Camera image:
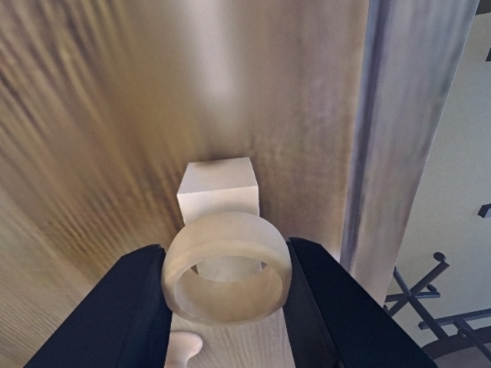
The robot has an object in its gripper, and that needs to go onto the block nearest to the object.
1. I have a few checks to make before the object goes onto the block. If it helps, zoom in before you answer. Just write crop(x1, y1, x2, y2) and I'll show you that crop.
crop(110, 80, 360, 330)
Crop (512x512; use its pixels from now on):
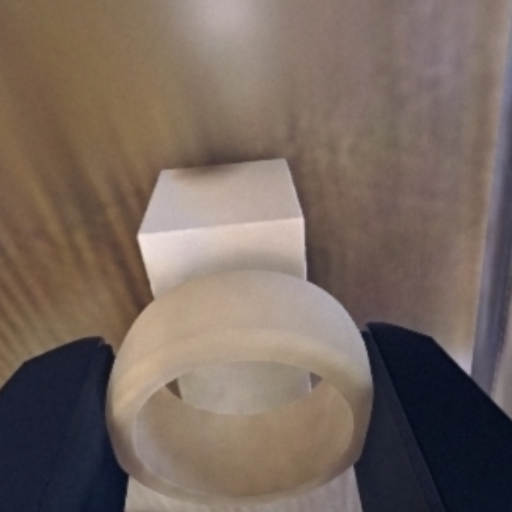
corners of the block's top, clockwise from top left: (136, 235), (307, 218), (312, 424), (191, 440)
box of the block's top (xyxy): [136, 218, 312, 440]
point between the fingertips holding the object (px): (244, 377)
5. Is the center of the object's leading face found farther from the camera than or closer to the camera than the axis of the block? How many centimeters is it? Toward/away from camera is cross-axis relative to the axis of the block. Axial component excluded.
0.80 cm closer
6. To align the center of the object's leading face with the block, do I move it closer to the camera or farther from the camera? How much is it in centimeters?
0.80 cm farther
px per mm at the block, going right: 4.8
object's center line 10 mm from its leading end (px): (245, 405)
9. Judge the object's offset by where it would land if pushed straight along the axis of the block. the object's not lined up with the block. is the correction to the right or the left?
to the left
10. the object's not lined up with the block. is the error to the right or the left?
to the right
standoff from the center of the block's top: 0.98 cm
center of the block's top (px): (240, 346)
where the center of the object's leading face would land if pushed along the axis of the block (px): (243, 318)
